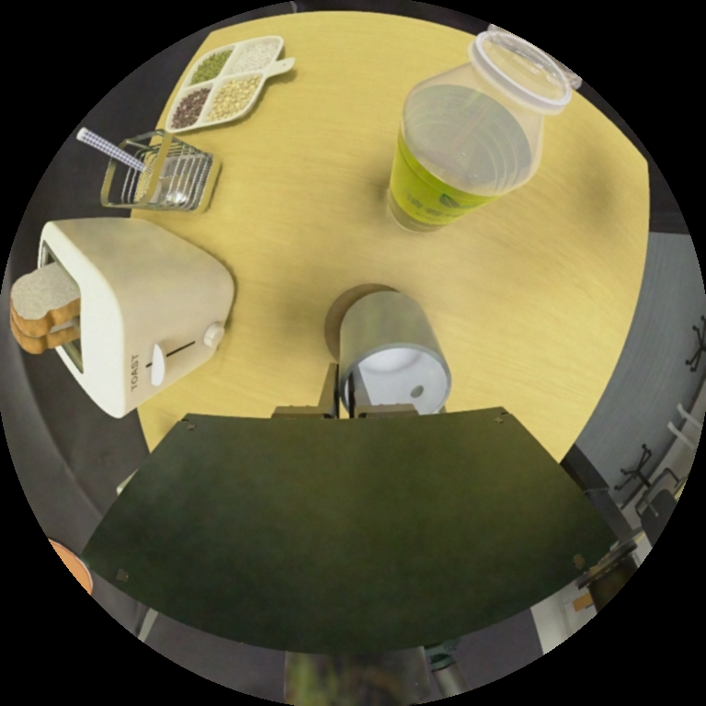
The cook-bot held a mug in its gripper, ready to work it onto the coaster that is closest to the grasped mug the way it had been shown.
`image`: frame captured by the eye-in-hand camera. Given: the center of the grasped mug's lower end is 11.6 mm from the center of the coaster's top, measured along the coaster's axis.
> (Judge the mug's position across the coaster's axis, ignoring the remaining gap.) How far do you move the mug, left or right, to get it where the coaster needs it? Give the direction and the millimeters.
13.6 mm left
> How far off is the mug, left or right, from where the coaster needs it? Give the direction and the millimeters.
13.6 mm right
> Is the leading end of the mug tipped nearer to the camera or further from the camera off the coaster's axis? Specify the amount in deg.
nearer, 11°
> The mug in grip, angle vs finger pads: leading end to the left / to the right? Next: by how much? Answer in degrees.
right, 4°
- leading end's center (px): (385, 333)
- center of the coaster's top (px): (372, 332)
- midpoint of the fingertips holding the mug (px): (343, 377)
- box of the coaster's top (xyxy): [324, 283, 420, 377]
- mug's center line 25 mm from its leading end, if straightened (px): (386, 341)
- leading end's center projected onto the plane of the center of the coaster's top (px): (385, 330)
